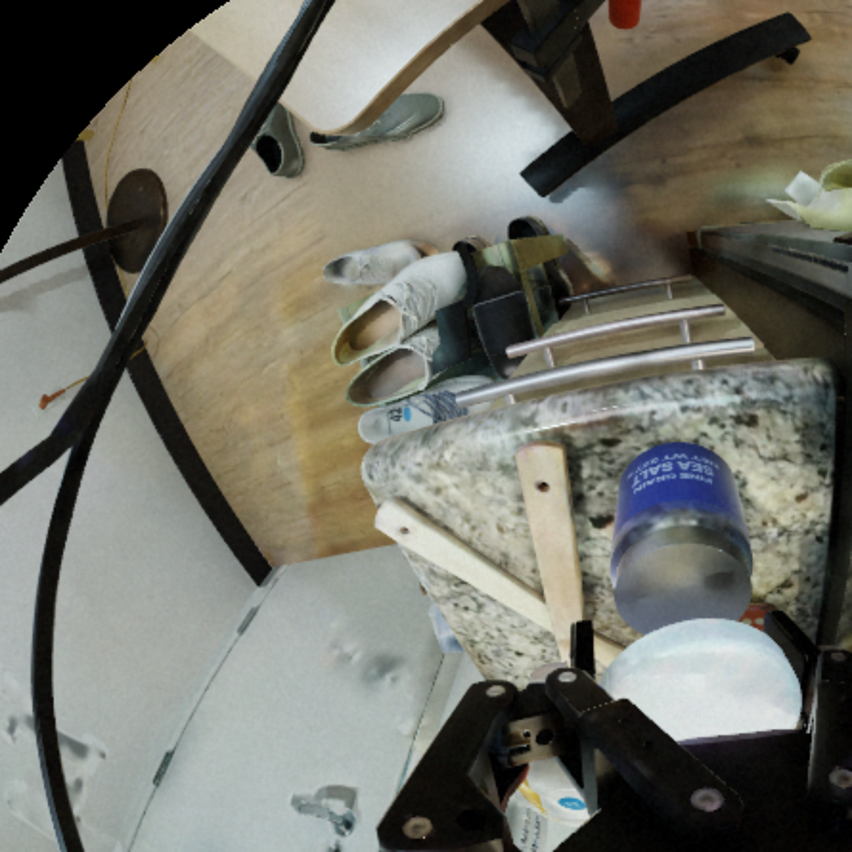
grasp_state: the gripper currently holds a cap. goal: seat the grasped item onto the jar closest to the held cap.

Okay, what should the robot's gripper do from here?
Swing the cap's tail end 9 degrees left and 17 degrees away from the camera, pivoting on its leading end. Shift the cap 1.6 mm left and 9.5 mm away from the camera. Then push it straight on.
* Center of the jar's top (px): (683, 598)
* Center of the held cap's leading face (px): (694, 706)
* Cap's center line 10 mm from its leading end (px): (700, 727)
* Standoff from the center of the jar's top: 58.1 mm
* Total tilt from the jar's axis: 19 degrees
